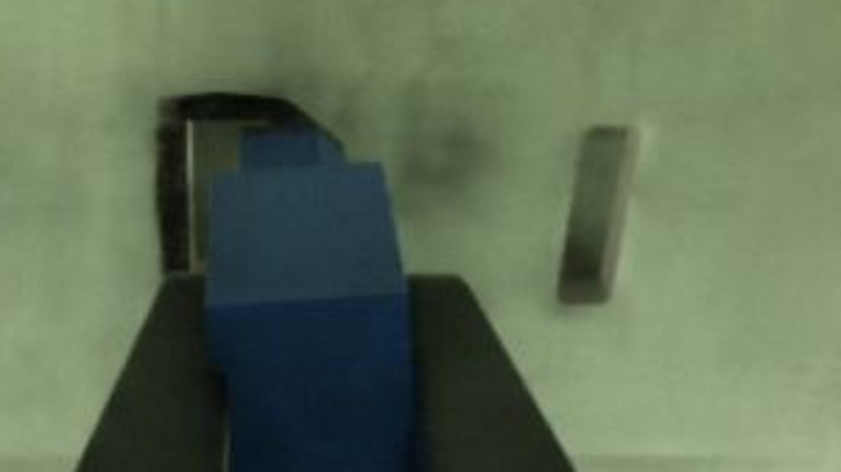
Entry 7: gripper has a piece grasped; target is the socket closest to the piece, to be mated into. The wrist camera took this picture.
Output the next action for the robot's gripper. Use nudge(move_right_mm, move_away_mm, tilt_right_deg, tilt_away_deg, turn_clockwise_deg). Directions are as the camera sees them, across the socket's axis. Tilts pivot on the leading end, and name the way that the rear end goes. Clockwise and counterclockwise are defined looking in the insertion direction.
nudge(-3.9, 2.5, -1, 0, 0)
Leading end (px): [297, 217]
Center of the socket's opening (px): [248, 221]
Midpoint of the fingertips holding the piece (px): [289, 310]
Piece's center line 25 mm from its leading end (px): [313, 421]
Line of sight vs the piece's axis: 30.9°
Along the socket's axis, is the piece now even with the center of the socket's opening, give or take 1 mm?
No
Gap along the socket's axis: 3.8 mm
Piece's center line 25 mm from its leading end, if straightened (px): [309, 421]
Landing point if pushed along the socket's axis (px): [295, 193]
